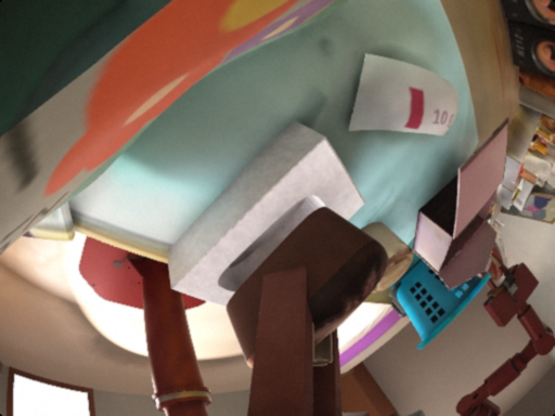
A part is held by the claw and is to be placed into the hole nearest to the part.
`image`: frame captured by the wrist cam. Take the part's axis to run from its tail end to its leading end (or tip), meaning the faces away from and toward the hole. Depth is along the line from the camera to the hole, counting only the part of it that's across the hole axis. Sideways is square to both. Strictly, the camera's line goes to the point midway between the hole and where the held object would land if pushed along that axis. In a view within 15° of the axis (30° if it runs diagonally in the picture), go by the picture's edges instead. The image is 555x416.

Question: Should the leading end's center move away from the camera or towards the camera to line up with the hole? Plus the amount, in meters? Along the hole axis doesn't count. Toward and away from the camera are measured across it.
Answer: 0.0023 m away
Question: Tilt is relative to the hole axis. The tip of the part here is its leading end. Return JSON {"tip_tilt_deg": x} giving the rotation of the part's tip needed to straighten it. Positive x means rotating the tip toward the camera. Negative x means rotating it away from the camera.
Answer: {"tip_tilt_deg": 9}
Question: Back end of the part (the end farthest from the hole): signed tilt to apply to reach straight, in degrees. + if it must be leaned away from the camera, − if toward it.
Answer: 9°
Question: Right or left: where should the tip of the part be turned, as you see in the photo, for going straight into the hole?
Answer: right
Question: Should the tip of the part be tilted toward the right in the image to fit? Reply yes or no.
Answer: yes
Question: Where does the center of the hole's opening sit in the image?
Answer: [271, 249]
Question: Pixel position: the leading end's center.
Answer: [283, 268]
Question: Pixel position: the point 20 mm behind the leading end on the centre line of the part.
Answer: [301, 292]
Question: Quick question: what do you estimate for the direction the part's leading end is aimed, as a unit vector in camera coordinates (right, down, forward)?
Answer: [-0.41, -0.38, 0.83]
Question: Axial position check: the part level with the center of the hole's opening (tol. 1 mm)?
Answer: No
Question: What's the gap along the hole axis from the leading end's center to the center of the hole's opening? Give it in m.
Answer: 0.0184 m
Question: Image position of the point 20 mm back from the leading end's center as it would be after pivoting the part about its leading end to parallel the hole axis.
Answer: [301, 297]
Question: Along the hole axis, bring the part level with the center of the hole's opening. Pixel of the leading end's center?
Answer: [270, 246]
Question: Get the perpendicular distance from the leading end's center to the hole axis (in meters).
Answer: 0.0023
